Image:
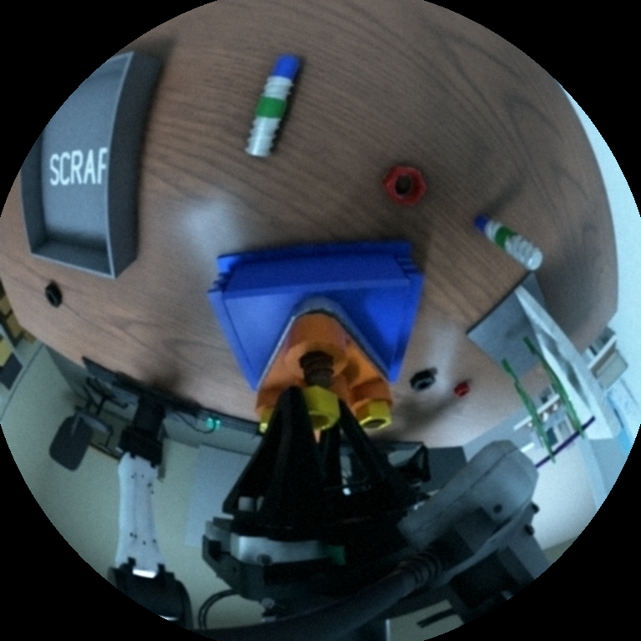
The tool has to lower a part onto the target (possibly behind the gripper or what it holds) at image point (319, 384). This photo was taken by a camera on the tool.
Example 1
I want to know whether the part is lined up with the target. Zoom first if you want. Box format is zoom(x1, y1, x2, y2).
zoom(260, 350, 360, 450)
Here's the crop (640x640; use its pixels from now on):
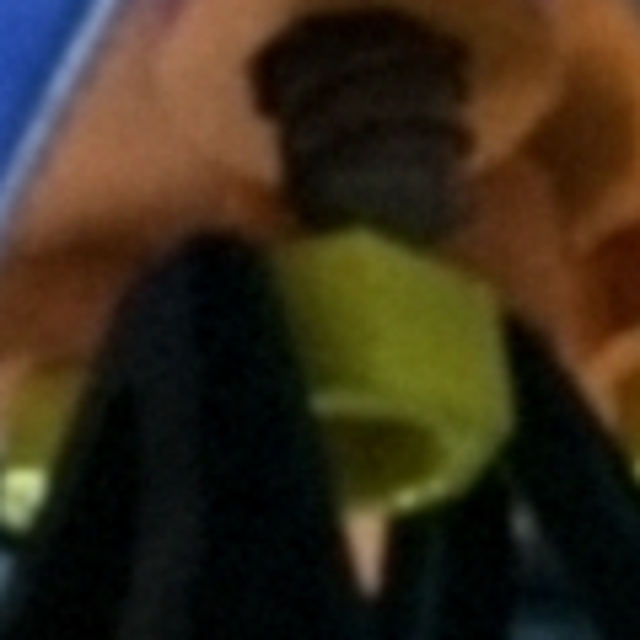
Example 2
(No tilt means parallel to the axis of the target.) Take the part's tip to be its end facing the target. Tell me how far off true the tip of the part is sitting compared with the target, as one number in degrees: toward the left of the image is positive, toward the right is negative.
3°
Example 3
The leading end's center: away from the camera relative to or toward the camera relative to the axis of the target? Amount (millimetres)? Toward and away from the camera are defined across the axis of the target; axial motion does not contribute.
away, 6.1 mm
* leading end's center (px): (322, 317)
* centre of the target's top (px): (378, 219)
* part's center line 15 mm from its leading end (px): (330, 456)
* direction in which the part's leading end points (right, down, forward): [-0.08, -0.66, 0.74]
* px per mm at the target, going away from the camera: 5.6
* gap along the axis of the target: 7.6 mm
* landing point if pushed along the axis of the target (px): (321, 253)
